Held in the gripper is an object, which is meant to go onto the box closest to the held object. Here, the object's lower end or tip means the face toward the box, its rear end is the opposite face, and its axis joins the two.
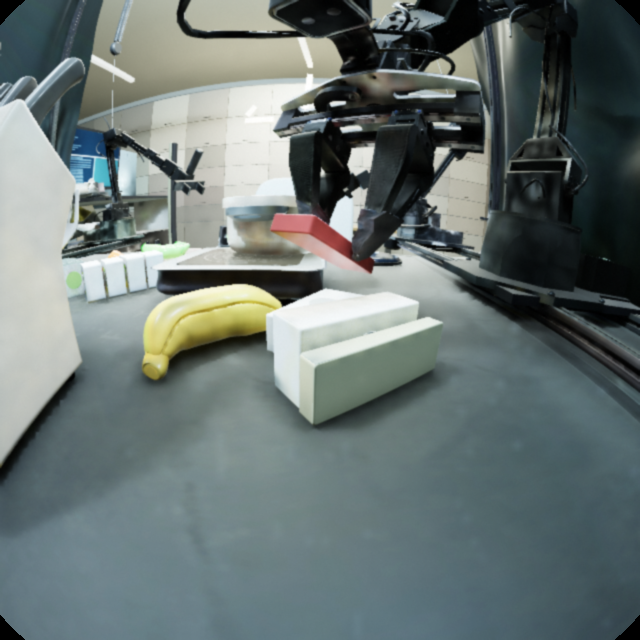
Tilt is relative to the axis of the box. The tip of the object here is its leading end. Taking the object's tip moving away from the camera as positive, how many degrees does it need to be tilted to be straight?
18°
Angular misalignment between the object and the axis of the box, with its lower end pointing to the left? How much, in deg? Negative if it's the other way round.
12
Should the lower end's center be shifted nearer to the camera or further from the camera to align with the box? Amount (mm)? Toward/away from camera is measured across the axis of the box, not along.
3.4 mm further
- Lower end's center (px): x=328, y=254
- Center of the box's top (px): x=325, y=302
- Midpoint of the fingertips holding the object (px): x=332, y=256
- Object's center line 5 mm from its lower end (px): x=330, y=246
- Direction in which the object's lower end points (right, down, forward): [-0.26, 0.97, 0.04]
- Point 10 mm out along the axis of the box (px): x=325, y=286
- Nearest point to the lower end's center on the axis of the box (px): x=327, y=254
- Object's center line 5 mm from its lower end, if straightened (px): x=328, y=246
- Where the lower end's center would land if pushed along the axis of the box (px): x=325, y=304
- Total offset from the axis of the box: 3.4 mm
